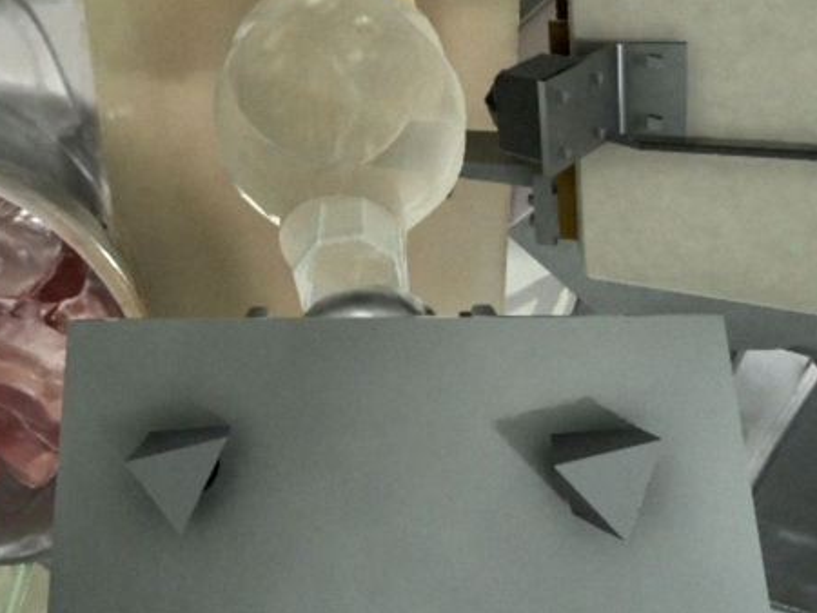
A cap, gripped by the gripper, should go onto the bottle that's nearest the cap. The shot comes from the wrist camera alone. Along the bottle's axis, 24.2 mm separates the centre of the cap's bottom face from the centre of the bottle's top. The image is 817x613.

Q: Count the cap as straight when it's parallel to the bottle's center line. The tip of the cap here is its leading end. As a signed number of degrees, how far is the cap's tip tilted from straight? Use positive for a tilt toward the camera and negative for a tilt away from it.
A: -7°
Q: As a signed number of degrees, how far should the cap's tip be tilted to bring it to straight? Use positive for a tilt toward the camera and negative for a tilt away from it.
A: +7°
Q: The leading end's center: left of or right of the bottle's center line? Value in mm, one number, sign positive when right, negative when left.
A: 4.0
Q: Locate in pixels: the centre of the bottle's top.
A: [351, 284]
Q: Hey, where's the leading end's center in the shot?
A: [371, 360]
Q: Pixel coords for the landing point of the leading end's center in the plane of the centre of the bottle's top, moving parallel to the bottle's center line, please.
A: [370, 283]
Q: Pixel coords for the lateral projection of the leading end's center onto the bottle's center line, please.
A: [348, 361]
